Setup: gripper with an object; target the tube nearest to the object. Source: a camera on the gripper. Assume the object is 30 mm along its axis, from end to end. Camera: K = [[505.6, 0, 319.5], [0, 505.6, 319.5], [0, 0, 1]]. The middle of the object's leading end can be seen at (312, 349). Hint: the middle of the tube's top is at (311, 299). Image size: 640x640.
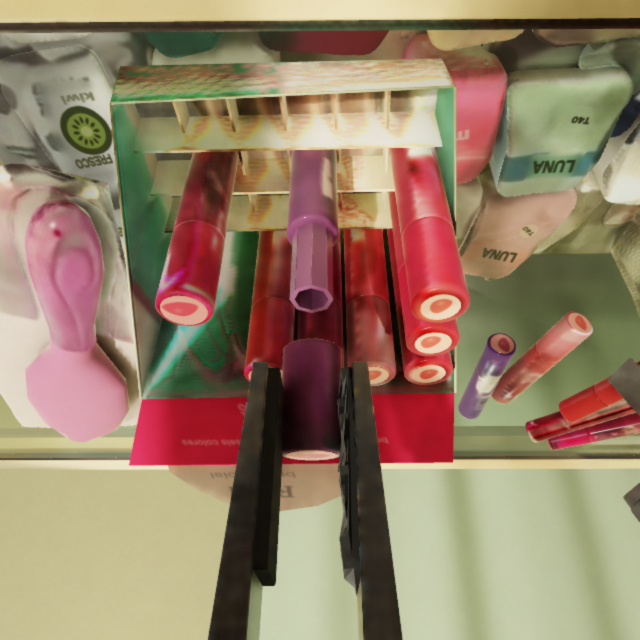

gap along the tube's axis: 13.5 mm
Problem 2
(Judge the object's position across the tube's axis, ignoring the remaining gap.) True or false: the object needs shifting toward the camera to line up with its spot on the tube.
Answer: True
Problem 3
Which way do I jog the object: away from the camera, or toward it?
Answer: toward
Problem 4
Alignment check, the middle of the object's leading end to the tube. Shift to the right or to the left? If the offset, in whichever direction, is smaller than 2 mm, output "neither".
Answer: neither
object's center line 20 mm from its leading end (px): (312, 417)
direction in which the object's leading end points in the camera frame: [0.00, -0.90, 0.43]
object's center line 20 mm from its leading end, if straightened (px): (311, 412)
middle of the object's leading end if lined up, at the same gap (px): (310, 336)
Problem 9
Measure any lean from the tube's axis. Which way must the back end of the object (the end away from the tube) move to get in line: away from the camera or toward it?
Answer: Toward it
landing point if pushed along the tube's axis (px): (312, 312)
